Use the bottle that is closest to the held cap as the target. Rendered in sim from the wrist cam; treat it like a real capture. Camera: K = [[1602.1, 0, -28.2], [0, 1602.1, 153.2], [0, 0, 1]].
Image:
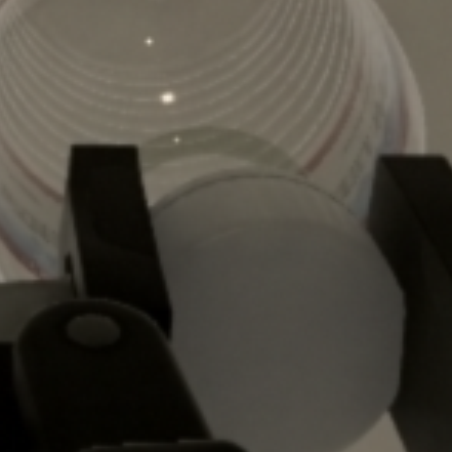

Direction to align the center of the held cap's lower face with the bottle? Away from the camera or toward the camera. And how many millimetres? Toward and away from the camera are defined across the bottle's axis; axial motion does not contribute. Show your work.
Leading end at [244, 293], bottle at [205, 249]
Gap along the axis ≈ 20.5 mm
Pushed straight on, it lands at [227, 218]
Its miss has a component of 25.6 px toward the camera
Scale that way ≈ 7.83 px/mm
Offset = 25.6 / 7.83 = 3.3 mm
So: away, 3.3 mm
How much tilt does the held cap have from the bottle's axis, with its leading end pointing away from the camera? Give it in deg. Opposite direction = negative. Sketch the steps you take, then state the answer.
Leading end at [244, 293]
10 mm back along its center line: [261, 331]
If it were straight, that would be at [255, 336]
The difference has a component of 3.9 px toward the camera
At about 9.06 px/mm, that's 3.9 / 9.06 = 0.4 mm
Its tail end leans asin(0.4 / 10) = 2° that way, so its leading end points away from the camera
So: +2
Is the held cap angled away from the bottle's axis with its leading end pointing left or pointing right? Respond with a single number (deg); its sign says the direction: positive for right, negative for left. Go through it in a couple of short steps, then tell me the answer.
Leading end at [244, 293]
10 mm back along its center line: [261, 331]
If it were straight, that would be at [255, 336]
The difference has a component of 7.3 px right
At about 10.2 px/mm, that's 7.3 / 10.2 = 0.7 mm
Its tail end leans asin(0.7 / 10) = 4° that way, so its leading end points left
So: -4
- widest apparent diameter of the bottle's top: 254 px
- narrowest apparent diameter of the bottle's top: 228 px
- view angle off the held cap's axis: 24°
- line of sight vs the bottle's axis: 24°
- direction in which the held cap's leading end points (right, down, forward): [0.00, -0.29, 0.96]
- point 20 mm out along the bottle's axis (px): [220, 324]
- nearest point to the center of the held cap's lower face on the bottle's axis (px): [220, 327]
